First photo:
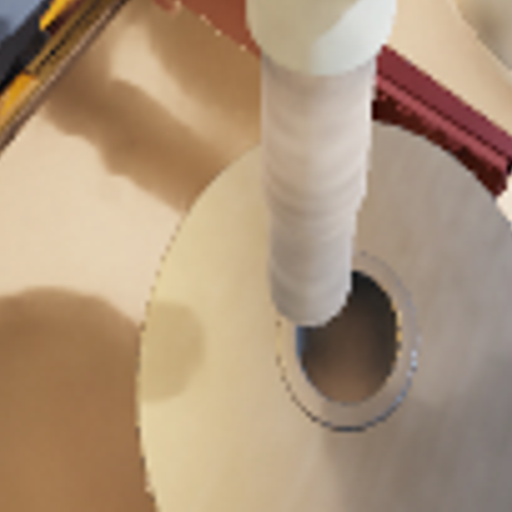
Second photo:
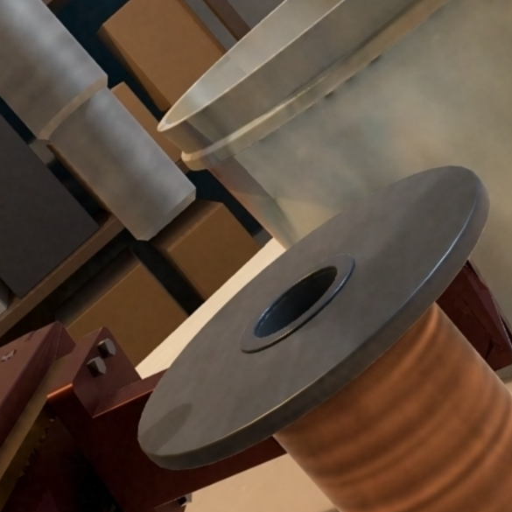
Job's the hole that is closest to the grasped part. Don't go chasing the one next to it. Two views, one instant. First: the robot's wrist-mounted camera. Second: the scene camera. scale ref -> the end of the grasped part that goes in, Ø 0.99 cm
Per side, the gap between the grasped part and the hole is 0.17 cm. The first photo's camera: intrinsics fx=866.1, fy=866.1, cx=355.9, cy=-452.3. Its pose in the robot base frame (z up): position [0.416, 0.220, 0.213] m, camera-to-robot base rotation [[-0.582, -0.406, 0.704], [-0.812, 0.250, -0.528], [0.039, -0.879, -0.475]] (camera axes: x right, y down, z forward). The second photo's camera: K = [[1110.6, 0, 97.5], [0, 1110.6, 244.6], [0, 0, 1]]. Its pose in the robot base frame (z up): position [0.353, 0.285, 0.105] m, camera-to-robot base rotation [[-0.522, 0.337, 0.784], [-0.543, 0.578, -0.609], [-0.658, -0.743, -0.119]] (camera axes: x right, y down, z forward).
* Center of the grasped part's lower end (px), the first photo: (309, 282)
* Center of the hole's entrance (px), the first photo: (347, 333)
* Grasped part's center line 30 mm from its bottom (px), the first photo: (316, 109)
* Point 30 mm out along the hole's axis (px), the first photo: (356, 218)
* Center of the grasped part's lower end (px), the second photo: (171, 219)
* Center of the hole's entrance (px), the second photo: (294, 301)
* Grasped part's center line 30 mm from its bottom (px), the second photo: (15, 42)
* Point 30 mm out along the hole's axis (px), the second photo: (144, 128)
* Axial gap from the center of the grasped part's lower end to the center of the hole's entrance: 19.2 mm
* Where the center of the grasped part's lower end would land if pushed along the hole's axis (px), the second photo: (268, 330)
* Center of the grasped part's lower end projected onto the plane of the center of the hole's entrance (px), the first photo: (307, 351)

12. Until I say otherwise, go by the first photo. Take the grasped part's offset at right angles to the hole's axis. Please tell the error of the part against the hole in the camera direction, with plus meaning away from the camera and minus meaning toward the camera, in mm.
-2.2 mm

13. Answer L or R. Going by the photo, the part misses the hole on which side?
L

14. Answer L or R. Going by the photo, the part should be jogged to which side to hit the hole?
R

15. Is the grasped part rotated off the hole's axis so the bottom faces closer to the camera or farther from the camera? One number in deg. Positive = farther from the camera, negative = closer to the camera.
-7

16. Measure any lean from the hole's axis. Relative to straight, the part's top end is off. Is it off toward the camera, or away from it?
away
